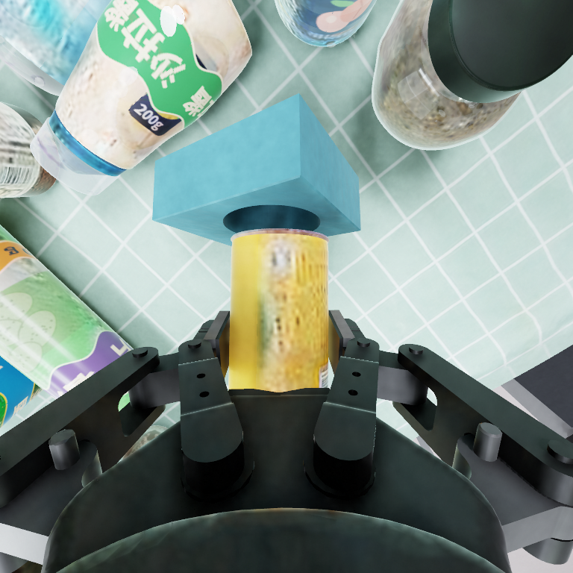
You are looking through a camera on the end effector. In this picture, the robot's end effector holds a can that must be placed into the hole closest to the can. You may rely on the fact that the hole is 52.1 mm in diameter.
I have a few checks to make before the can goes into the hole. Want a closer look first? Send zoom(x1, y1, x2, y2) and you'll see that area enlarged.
zoom(110, 150, 420, 460)
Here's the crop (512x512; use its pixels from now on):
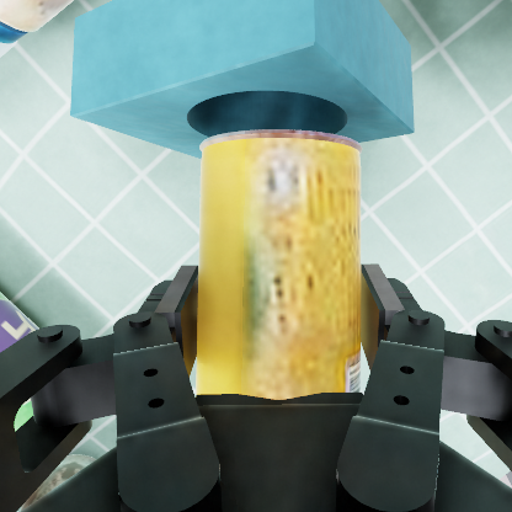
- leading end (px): [281, 147]
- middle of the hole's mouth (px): [267, 122]
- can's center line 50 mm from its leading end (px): [279, 307]
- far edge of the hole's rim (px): [268, 146]
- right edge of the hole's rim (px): [346, 122]
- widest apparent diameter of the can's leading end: 162 px
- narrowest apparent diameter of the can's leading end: 32 px
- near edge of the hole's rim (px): [266, 90]
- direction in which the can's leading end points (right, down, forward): [0.01, -1.00, 0.03]
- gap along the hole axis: 10.2 mm
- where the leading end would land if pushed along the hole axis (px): [281, 116]
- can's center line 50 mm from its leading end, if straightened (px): [282, 309]
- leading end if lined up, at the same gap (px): [268, 152]
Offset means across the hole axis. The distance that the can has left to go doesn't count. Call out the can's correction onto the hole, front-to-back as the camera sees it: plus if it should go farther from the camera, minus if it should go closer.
+6.2 mm
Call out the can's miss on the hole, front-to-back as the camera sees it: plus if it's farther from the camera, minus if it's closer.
-6.2 mm
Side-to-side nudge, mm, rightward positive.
-4.3 mm
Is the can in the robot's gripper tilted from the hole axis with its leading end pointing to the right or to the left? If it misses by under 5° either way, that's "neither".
neither
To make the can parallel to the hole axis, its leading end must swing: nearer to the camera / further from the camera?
further
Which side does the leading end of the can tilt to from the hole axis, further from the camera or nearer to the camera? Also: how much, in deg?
nearer, 6°
